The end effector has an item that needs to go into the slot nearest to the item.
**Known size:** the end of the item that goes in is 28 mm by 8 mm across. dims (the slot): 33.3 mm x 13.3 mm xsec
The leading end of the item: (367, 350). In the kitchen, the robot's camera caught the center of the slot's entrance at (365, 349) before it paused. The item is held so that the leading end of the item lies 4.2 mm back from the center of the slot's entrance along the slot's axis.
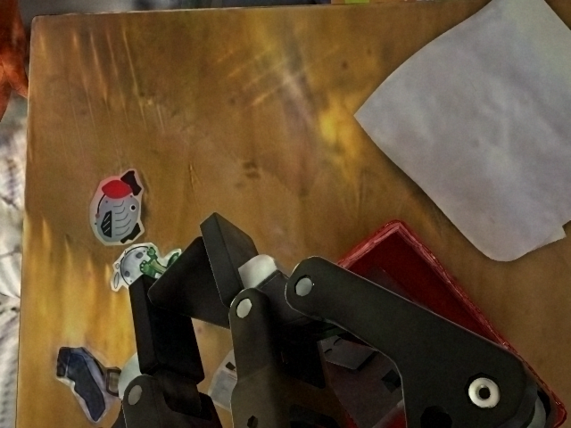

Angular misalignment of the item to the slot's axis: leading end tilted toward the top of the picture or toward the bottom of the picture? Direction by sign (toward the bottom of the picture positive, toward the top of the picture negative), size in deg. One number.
0
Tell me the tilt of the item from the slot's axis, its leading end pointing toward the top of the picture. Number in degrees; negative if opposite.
0
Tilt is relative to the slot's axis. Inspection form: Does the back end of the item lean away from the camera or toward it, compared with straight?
The back end leans 3° away from the camera.
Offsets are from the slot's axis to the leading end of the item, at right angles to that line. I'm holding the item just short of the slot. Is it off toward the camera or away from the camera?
It's off toward the camera.
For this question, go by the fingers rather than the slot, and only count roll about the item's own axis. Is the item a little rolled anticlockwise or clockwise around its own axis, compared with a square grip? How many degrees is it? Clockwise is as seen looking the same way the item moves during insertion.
anticlockwise, 9 degrees
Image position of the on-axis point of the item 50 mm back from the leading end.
(329, 333)
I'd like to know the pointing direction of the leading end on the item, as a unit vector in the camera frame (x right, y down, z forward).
[0.51, 0.38, 0.77]
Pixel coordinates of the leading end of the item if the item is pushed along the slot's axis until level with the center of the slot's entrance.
(370, 351)
